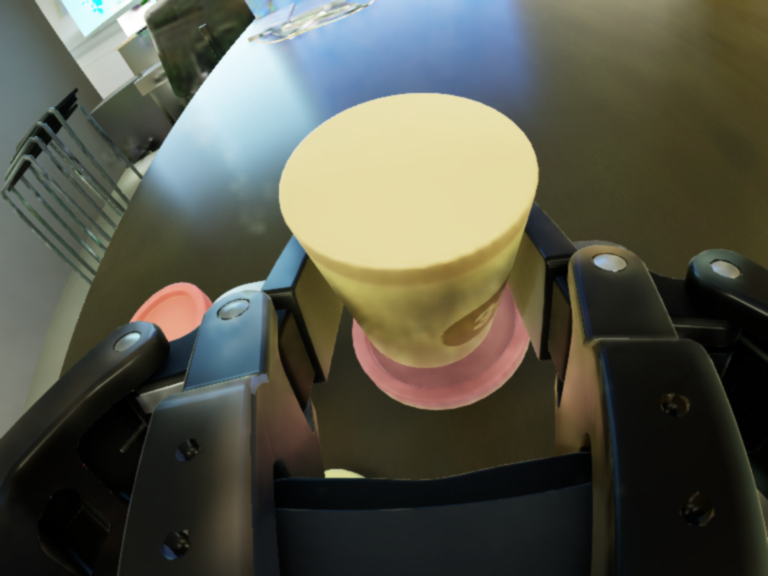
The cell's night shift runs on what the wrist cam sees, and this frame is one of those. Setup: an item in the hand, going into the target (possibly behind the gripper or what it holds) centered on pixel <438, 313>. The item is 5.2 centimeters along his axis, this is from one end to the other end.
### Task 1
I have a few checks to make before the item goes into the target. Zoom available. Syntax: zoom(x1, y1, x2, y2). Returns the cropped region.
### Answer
zoom(200, 120, 620, 540)
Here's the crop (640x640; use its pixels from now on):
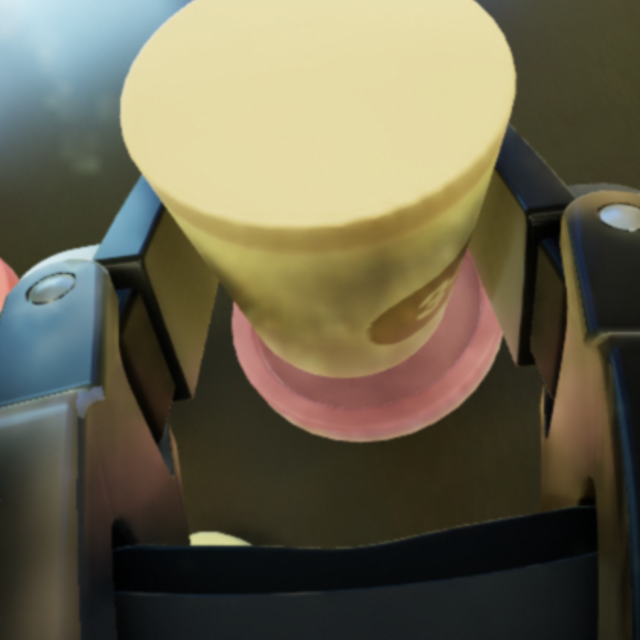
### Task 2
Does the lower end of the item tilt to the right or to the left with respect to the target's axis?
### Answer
left
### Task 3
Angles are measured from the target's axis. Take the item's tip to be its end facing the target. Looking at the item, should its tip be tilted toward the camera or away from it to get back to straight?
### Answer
toward
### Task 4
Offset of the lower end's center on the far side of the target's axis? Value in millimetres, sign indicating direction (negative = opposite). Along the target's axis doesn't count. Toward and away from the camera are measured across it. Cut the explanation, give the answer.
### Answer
0.0
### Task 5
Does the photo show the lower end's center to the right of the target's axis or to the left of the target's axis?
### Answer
left
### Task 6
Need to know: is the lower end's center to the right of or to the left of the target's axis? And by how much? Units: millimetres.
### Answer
2.0 mm left
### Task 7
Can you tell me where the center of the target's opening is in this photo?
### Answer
(362, 294)
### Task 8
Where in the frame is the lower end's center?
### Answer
(346, 282)
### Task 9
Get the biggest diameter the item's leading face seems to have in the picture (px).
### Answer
203
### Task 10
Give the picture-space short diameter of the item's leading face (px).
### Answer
178
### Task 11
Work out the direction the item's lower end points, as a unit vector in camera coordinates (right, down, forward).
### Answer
[0.17, 0.52, 0.84]
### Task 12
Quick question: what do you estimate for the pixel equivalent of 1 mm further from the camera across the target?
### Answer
4.4
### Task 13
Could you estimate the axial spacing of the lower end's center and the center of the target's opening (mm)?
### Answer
5.8
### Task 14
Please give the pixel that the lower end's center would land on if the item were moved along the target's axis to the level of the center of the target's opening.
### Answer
(353, 298)
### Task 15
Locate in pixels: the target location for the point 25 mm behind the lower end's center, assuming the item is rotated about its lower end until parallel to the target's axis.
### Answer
(310, 195)
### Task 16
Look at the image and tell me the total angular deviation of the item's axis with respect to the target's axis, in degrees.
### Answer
9
